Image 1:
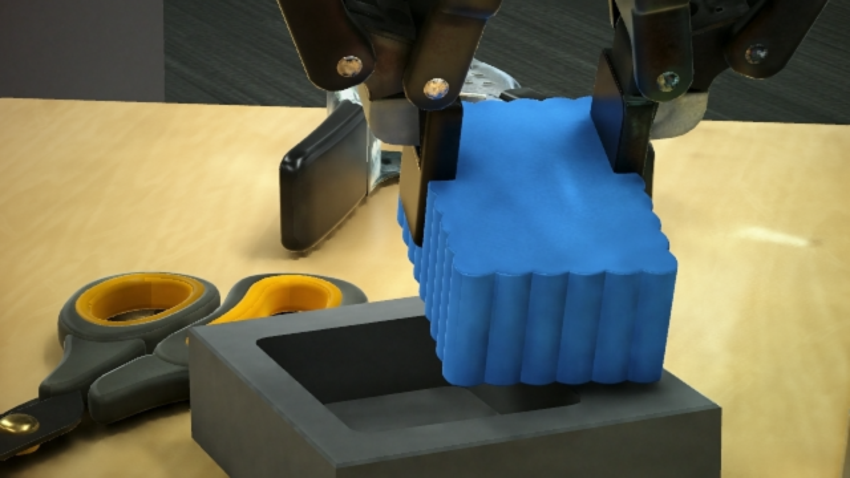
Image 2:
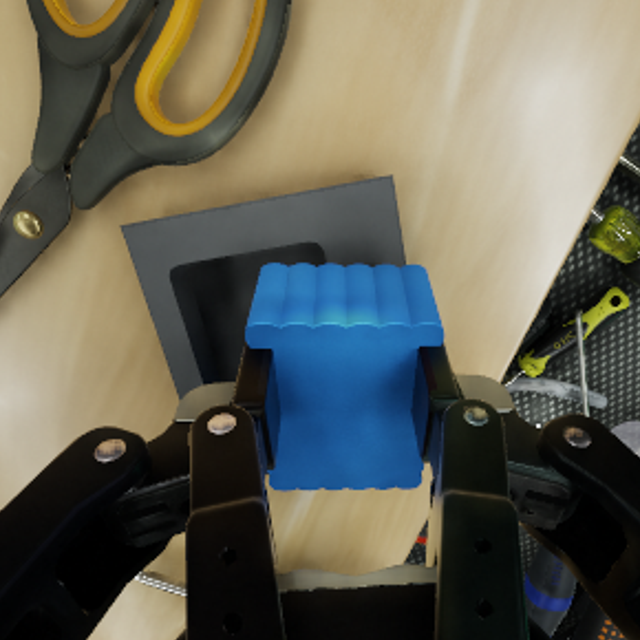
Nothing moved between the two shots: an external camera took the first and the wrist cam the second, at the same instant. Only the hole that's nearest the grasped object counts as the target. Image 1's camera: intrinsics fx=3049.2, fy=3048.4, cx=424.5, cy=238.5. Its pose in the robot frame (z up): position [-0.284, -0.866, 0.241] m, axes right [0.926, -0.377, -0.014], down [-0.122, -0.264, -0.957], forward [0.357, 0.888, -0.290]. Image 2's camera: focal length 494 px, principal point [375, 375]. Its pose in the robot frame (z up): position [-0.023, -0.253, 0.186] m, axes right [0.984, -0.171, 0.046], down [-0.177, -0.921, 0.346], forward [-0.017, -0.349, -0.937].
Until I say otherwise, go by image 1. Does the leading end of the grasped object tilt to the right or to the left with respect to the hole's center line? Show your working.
Leading end at [525, 295]
20 mm back along its center line: [535, 220]
If it were straight, that would be at [525, 205]
The difference has a component of 10.2 px to the right
At about 4.75 px/mm, that's 10.2 / 4.75 = 2.1 mm
Its rear end leans asin(2.1 / 20) = 6° that way, so its leading end points to the left
Answer: Left
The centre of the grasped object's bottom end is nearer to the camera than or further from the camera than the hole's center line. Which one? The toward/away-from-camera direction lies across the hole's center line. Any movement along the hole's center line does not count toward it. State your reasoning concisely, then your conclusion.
Image 1: leading end at [525, 295], hole at [413, 369]
Image 2: leading end at [345, 354], hole at [270, 353]
Let g be the gap along the axis, d the offset away from image 1's camera, and s the offset to the right in image 1
s ≈ 23.9 mm
In image 1 it looks 15.6 mm out along the axis: 0.94 g + 0.33 d - 0.01 s = 15.6
In image 2 it looks -10.0 mm out along the axis: 0.34 g - 0.9 d - 0.26 s = -10.0
Solving: g = 13.6 mm, d = 9.3 mm
Answer: Further
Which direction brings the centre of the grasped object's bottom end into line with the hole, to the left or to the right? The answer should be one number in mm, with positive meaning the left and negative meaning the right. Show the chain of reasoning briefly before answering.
Leading end at [525, 295], hole at [413, 369]
Gap along the axis ≈ 13.4 mm
Pushed straight in, it lands at [525, 354]
Its miss has a component of 112.1 px to the right
Scale that way ≈ 4.68 px/mm
Offset = 112.1 / 4.68 = 24.0 mm
Answer: 24.0
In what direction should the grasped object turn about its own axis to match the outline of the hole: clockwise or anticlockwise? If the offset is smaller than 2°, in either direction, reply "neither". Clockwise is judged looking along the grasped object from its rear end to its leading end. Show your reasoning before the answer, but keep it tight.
Across its leading end, its midline runs from [419, 299] to [629, 290]
Matched to the hole, that would run from [425, 312] to [623, 278]
So it's rolled about 11° clockwise
Answer: Anticlockwise
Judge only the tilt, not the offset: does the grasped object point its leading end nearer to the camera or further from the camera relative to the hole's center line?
Further
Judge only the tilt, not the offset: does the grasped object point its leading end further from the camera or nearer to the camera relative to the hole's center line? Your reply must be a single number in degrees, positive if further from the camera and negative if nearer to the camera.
20
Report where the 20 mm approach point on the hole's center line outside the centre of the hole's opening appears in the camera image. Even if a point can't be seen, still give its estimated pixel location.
[412, 280]
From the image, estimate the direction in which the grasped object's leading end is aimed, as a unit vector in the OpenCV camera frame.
[-0.09, 0.80, 0.60]
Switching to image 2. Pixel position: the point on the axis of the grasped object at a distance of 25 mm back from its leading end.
[348, 411]
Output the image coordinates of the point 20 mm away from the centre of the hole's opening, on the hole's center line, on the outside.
[260, 373]
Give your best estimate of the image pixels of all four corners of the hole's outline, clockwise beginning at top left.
[165, 267], [322, 238], [361, 428], [225, 452]
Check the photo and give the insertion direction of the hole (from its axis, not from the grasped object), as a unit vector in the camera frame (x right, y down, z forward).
[-0.05, -0.35, 0.94]
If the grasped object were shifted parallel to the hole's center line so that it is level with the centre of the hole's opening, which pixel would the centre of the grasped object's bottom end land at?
[346, 341]
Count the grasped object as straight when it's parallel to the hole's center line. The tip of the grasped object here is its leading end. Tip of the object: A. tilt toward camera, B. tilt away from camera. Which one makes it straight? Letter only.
B
